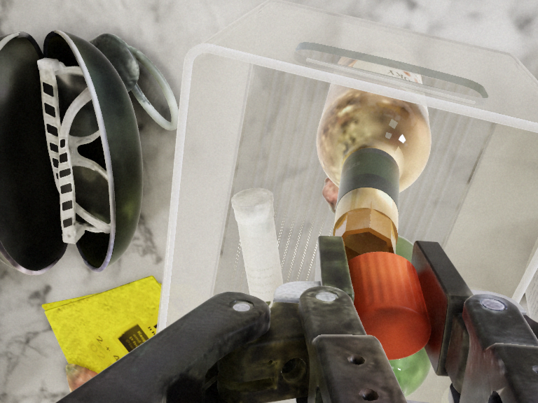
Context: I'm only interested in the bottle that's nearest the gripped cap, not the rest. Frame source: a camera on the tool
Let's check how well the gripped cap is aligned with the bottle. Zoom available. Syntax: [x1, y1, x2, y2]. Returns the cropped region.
[300, 220, 470, 390]
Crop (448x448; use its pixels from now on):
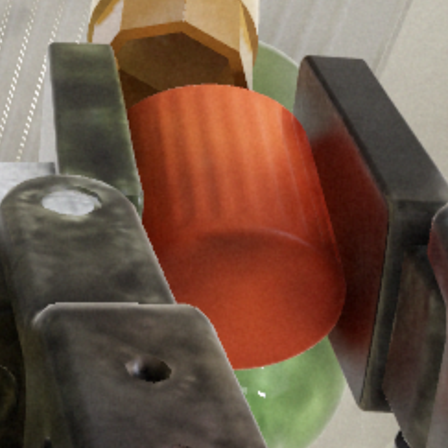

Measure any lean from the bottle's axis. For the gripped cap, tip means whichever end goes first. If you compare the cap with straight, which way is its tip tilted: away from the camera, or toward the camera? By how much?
Toward the camera, 10 degrees

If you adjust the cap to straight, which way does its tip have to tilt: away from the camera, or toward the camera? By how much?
Away from the camera, 10 degrees

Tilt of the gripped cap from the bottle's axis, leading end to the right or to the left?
left

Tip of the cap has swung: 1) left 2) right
1

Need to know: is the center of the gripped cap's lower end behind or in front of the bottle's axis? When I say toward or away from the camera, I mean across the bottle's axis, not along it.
behind

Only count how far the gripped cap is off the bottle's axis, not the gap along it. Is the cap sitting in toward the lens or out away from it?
out

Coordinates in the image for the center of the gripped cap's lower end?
(203, 158)

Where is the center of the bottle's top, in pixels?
(168, 90)

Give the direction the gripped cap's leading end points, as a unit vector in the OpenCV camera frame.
[0.02, -0.62, 0.78]

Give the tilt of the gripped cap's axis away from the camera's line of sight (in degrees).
47

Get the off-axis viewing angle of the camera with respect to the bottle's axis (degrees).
33

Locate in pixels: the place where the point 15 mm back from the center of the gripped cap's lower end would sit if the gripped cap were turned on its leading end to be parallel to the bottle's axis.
(199, 246)

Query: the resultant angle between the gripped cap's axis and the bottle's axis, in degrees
14
